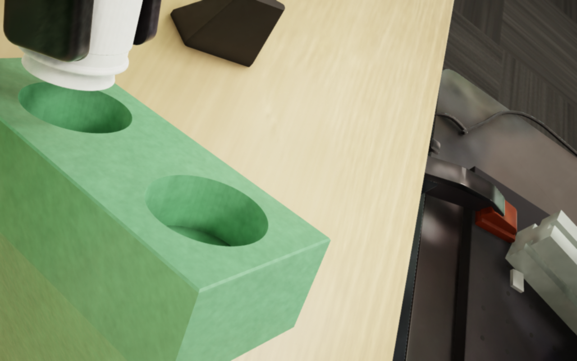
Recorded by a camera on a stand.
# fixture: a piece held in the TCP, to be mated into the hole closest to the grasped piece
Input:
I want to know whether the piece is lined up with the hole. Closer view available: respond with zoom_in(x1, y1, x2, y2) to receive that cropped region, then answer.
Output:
zoom_in(0, 10, 190, 200)
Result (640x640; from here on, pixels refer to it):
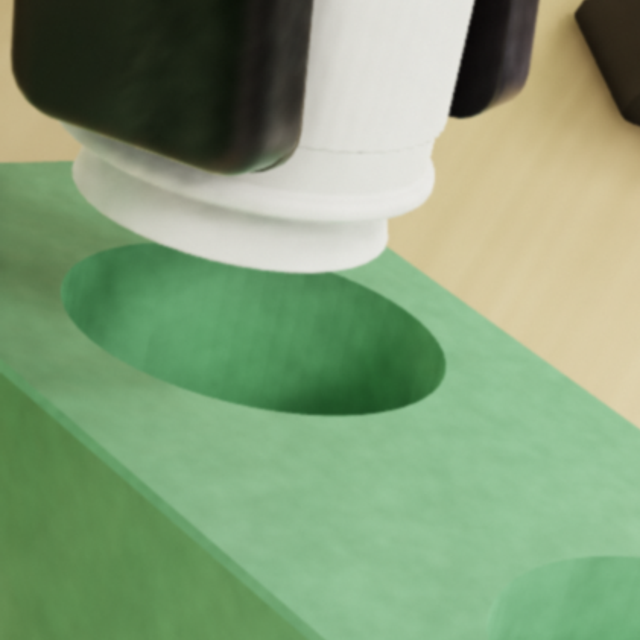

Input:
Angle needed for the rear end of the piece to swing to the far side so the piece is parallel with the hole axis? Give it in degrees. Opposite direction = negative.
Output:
0

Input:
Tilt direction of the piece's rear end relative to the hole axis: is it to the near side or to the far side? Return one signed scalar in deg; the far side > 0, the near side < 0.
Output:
0

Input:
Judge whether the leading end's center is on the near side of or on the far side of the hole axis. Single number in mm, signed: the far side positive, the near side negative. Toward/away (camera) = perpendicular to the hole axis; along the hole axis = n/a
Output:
-9

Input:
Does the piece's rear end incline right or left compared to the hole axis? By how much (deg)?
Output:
0°

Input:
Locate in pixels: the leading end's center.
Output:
[233, 204]

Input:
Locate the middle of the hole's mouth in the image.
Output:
[259, 325]

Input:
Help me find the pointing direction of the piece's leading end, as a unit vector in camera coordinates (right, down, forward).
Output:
[-0.32, 0.85, 0.42]

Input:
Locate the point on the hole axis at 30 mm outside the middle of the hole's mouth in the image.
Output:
[327, 9]

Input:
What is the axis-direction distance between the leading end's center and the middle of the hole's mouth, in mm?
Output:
14 mm

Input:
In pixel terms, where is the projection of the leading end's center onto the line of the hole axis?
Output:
[290, 178]

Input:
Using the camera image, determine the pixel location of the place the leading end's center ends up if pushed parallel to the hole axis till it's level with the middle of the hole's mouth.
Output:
[201, 357]
